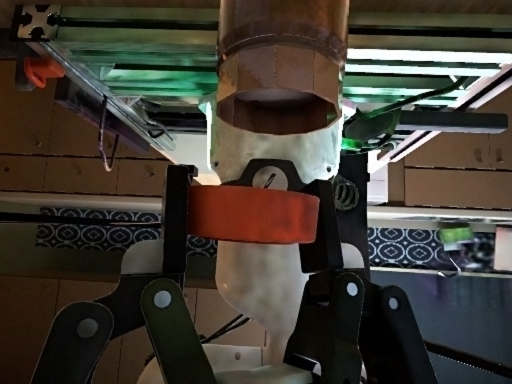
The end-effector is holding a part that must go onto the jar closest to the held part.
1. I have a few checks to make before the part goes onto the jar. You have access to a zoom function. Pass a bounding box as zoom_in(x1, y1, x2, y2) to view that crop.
zoom_in(60, 0, 320, 260)
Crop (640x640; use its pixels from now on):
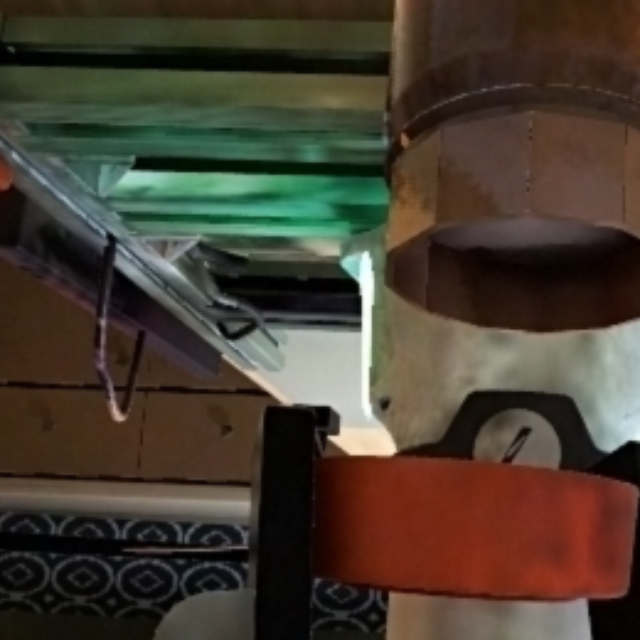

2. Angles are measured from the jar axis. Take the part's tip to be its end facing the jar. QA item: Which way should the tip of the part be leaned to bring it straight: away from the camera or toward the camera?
The tip should be leaned 1.7° away from the camera.

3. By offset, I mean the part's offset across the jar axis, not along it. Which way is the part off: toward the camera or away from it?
Away from the camera, 7.1 mm.

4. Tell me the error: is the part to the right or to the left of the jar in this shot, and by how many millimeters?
To the left, 9.6 millimeters

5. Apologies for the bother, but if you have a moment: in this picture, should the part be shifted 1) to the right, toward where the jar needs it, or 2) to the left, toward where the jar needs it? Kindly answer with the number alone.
1
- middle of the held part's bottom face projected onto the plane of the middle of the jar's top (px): (477,298)
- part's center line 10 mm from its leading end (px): (462,539)
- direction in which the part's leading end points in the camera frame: [0.07, -0.99, 0.10]
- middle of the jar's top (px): (535,286)

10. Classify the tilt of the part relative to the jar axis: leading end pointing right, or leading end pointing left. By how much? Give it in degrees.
1.1° right
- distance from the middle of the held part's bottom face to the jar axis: 0.0120 m
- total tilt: 2.1°
